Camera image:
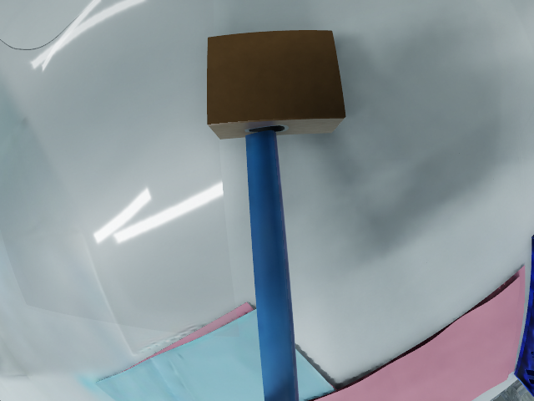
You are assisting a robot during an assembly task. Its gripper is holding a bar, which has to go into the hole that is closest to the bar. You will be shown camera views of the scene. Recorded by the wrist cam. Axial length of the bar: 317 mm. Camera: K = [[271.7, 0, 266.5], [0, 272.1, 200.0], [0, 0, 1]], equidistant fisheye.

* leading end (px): (261, 135)
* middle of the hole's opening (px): (266, 129)
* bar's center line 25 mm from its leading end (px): (265, 191)
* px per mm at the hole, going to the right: 2.4
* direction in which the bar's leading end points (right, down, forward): [-0.08, -0.96, 0.27]
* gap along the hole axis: 1.9 mm
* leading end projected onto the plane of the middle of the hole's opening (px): (260, 131)
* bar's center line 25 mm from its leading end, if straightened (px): (264, 194)
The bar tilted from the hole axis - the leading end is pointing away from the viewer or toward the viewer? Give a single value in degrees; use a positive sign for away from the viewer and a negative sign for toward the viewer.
15
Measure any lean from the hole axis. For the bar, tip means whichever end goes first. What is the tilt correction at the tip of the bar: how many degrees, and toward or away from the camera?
15° toward the camera
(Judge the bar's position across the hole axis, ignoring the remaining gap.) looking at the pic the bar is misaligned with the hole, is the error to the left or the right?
to the left
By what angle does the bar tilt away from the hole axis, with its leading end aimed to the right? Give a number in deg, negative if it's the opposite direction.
-1
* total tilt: 15°
